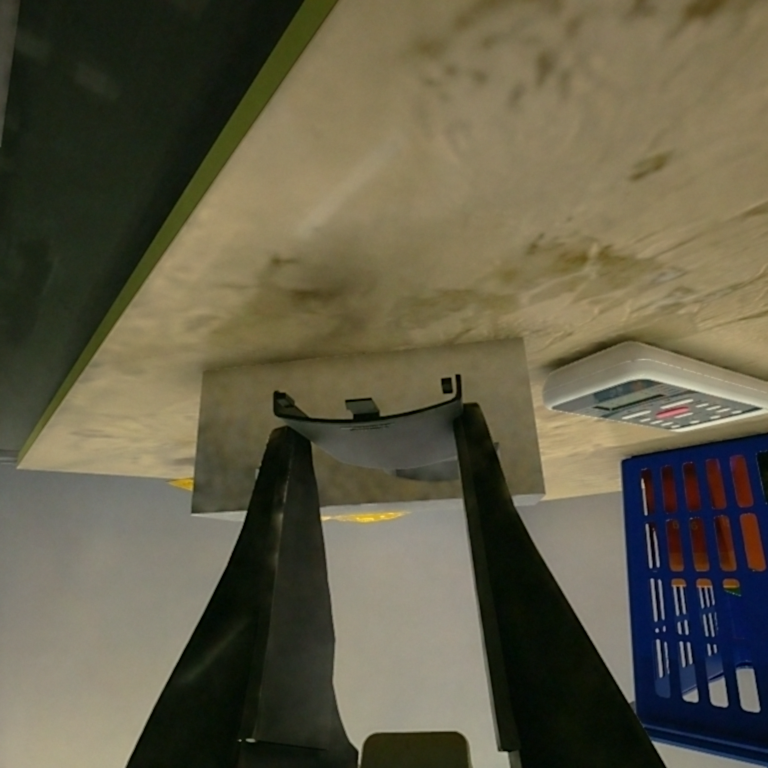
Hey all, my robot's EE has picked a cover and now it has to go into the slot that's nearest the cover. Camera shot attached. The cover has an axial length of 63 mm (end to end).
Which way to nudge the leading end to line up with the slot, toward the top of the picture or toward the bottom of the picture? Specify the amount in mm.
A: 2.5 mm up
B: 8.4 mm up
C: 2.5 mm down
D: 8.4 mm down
A

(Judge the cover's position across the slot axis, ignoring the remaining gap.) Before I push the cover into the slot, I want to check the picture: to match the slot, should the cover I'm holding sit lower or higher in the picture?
higher

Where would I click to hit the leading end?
x=402, y=455

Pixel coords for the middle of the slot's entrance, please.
x=440, y=463

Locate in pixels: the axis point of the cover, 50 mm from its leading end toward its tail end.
x=370, y=411

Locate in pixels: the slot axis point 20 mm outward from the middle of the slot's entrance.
x=435, y=453

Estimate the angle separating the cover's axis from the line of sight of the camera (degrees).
13°

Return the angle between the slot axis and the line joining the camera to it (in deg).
10°

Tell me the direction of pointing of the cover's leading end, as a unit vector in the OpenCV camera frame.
[0.16, 0.32, 0.93]

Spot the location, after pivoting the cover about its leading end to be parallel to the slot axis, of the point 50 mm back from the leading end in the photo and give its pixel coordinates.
x=366, y=412

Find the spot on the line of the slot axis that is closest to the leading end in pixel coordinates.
x=432, y=446

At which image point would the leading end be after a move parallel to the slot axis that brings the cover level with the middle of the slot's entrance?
x=414, y=471

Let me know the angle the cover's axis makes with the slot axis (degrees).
1°
